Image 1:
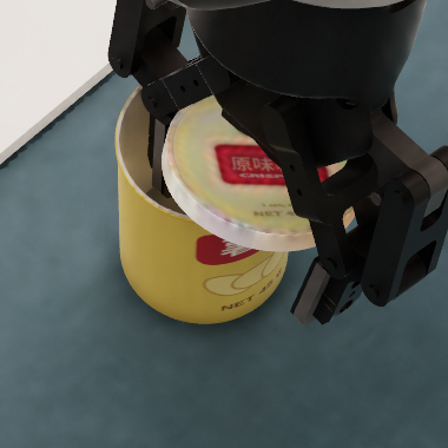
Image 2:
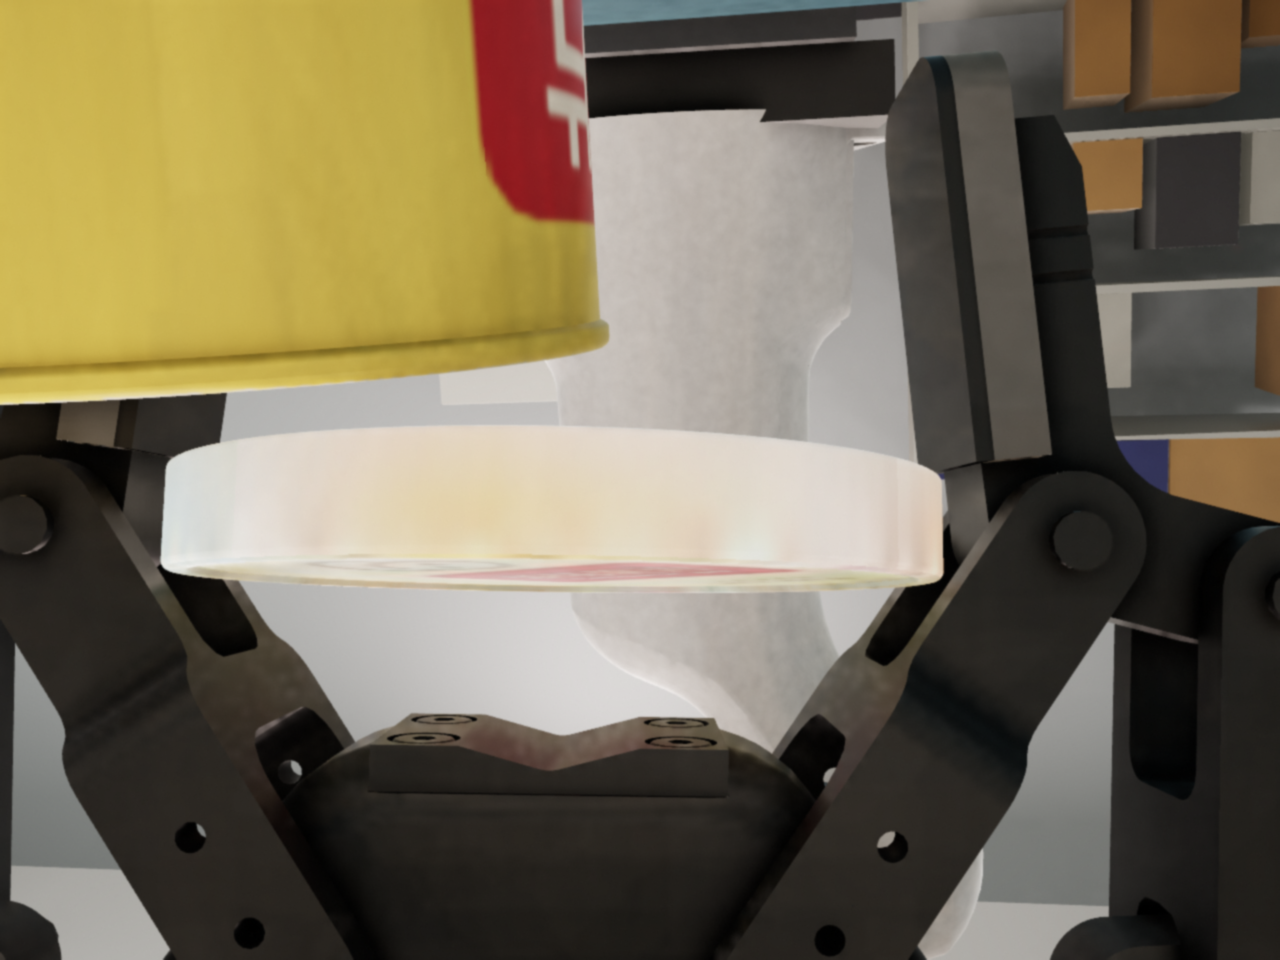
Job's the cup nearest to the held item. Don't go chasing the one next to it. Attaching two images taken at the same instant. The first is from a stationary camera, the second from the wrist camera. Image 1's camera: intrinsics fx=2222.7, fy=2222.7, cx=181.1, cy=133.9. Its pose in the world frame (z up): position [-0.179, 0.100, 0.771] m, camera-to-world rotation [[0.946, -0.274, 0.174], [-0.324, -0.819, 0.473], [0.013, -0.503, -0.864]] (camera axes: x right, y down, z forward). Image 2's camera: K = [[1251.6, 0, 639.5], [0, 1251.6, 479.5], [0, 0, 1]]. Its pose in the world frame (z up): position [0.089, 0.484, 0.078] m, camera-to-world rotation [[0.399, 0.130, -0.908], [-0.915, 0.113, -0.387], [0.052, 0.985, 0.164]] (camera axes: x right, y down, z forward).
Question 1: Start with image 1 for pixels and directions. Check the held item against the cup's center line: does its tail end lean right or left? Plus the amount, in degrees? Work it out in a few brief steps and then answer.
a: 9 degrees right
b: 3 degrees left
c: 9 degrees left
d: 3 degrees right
Leading end at (261, 174)
10 mm back along its center line: (267, 154)
If it were straight, that would be at (263, 159)
The difference has a component of 4.4 px right
At about 2.91 px/mm, that's 4.4 / 2.91 = 1.5 mm
Its tail end leans asin(1.5 / 10) = 9° that way, so its leading end points left
Answer: a
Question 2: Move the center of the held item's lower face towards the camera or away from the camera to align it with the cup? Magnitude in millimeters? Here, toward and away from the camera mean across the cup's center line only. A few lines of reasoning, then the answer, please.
Image 1: leading end at (261, 174), cup at (209, 138)
Image 2: leading end at (561, 486), cup at (249, 364)
Let g be the gap along the axis, d the offset away from image 1's camera, and s the offset to the right in image 1
s ≈ 19.4 mm
In image 1 it looks -11.4 mm out along the axis: 0.5 g + 0.86 d - 0.02 s = -11.4
In image 2 it looks 13.5 mm out along the axis: 1.0 g + 0.03 d + 0.05 s = 13.5
Solving: g = 13.1 mm, d = -20.4 mm
Answer: 20.4 mm away
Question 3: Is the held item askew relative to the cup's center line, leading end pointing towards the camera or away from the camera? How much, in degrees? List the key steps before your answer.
Leading end at (261, 174)
10 mm back along its center line: (267, 154)
If it were straight, that would be at (263, 159)
The difference has a component of 6.3 px away from the camera
At about 2.53 px/mm, that's 6.3 / 2.53 = 2.5 mm
Its tail end leans asin(2.5 / 10) = 14° that way, so its leading end points towards the camera
Answer: 14 degrees towards
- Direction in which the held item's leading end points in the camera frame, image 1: [-0.18, 0.69, 0.71]
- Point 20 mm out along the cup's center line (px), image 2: (270, 574)
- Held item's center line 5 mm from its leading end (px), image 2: (560, 538)
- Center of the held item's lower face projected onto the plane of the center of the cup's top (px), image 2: (552, 347)
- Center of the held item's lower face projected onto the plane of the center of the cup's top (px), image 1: (260, 192)
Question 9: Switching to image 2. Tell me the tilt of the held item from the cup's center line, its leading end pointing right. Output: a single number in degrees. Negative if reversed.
+7
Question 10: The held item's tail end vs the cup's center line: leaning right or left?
Left
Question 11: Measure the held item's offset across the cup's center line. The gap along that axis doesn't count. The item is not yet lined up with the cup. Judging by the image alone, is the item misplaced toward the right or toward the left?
Toward the right
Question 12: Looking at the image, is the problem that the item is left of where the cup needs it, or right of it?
It's right of it.
